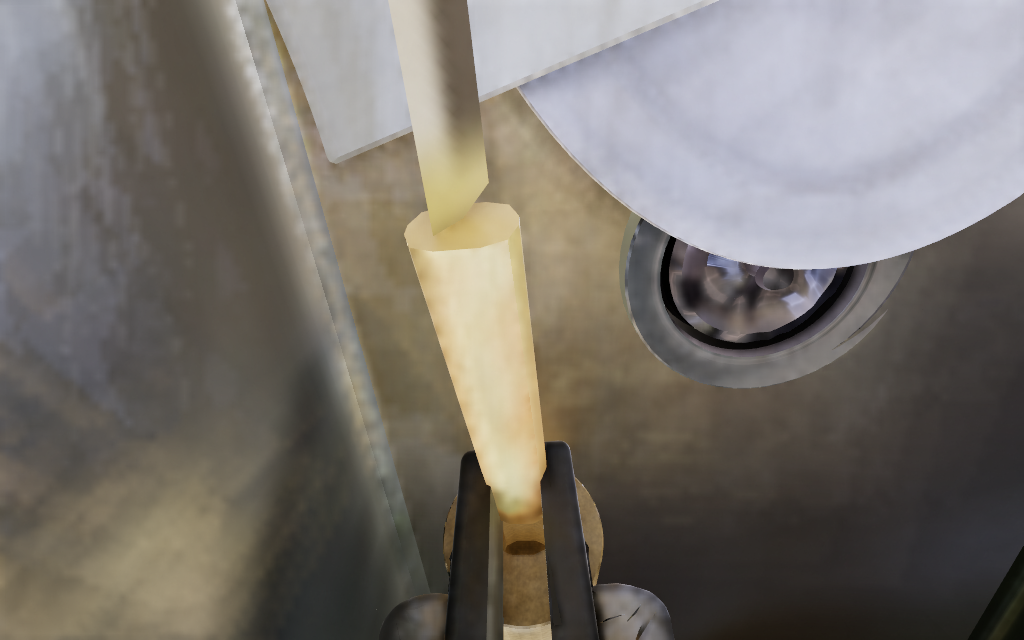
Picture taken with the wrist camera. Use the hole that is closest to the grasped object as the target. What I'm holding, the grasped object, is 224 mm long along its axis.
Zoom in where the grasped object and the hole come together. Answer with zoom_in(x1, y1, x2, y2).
zoom_in(360, 310, 690, 640)
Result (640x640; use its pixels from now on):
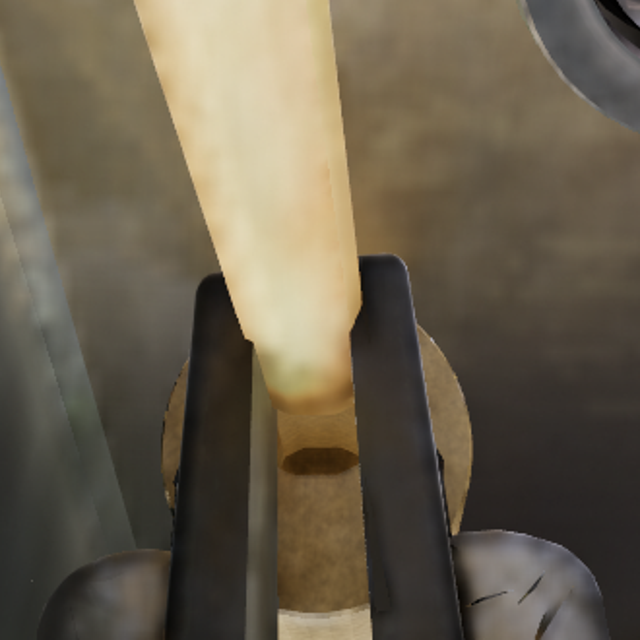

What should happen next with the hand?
Move the grasped object 1 mm left and 3 mm farther from the camera. Then push it straight in.

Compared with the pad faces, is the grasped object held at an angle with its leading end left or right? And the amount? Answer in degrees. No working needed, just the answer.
Left, 1°
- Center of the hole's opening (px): (314,427)
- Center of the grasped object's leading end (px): (313,370)
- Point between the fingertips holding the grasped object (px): (308,315)
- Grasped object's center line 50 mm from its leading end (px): (265,79)
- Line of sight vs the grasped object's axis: 24°
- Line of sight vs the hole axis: 20°
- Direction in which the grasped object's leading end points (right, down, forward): [0.09, 0.73, 0.68]
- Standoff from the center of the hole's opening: 27 mm
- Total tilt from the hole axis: 1°
